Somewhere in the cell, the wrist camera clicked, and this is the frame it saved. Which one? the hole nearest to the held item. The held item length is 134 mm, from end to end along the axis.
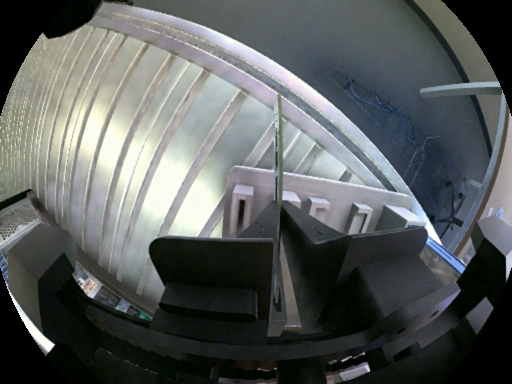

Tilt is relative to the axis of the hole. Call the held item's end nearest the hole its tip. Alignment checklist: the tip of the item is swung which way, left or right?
right
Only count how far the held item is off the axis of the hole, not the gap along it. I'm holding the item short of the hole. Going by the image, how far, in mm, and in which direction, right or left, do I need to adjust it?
2.8 mm, right
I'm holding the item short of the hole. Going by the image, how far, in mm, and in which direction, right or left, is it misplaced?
2.8 mm, left
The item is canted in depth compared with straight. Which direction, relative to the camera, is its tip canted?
Toward the camera
